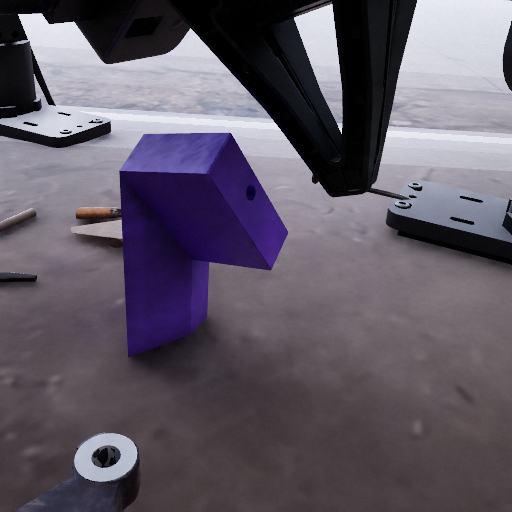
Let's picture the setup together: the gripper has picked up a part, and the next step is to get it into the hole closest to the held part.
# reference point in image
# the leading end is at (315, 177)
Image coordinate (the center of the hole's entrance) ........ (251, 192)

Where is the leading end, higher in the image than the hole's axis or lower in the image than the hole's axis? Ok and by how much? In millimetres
higher, 6 mm
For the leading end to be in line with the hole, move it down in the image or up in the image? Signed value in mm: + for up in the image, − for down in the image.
-6
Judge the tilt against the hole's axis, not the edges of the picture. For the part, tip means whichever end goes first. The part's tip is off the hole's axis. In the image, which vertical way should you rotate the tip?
Down
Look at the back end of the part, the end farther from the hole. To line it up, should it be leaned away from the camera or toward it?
Away
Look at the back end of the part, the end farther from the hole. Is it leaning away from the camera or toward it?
Toward it
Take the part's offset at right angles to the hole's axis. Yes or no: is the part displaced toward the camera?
No
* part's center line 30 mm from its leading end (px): (398, 196)
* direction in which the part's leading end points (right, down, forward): [-0.80, -0.27, 0.54]
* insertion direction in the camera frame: [-0.84, -0.10, 0.54]
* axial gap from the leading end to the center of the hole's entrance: 22 mm
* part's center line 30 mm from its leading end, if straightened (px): (402, 180)
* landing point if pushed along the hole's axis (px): (259, 175)
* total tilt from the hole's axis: 10°
